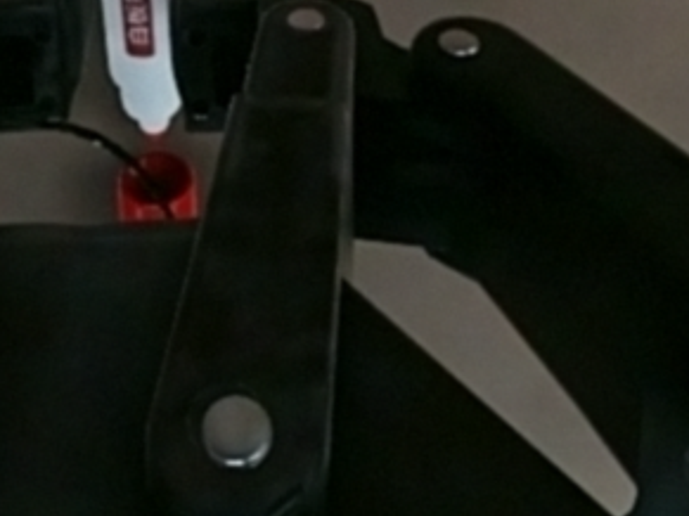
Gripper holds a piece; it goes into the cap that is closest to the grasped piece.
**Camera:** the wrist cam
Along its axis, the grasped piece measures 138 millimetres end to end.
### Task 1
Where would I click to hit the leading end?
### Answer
x=155, y=137

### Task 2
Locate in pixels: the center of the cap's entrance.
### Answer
x=156, y=178

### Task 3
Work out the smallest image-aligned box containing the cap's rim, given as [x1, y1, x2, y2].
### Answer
[125, 155, 187, 202]

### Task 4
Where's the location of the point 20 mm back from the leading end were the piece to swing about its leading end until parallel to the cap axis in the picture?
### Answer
x=152, y=56

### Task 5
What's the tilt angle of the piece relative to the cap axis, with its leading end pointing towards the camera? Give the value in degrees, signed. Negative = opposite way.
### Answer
-15

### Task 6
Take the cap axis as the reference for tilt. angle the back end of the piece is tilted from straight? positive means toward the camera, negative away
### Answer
+15°

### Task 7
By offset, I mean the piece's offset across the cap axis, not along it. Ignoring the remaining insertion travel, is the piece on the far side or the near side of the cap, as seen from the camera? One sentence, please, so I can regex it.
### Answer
It is on the far side.
